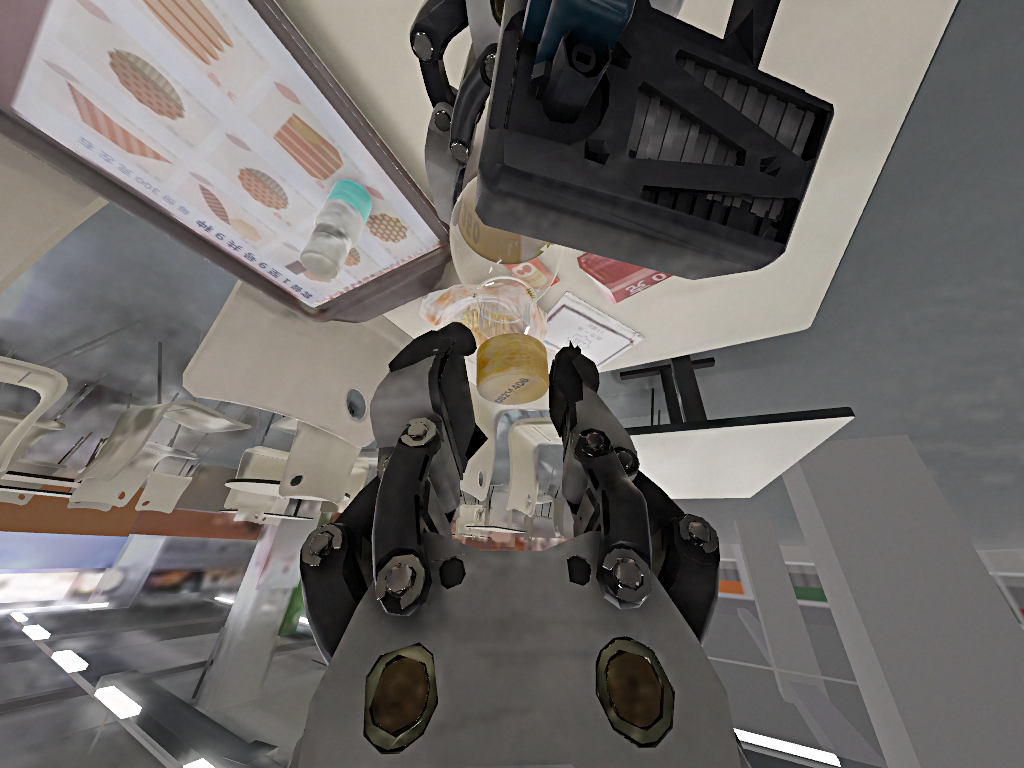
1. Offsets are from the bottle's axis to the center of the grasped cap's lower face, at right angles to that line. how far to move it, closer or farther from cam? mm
farther, 2.8 mm
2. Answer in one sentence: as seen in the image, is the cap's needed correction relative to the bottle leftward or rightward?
Its needed correction is leftward.
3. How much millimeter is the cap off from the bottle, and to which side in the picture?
3.8 mm to the right
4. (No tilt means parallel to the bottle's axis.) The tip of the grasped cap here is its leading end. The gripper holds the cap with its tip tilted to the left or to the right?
The tip is tilted to the left.
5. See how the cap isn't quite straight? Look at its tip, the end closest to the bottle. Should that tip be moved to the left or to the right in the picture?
Right
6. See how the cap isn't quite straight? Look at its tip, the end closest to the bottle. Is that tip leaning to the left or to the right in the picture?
Left
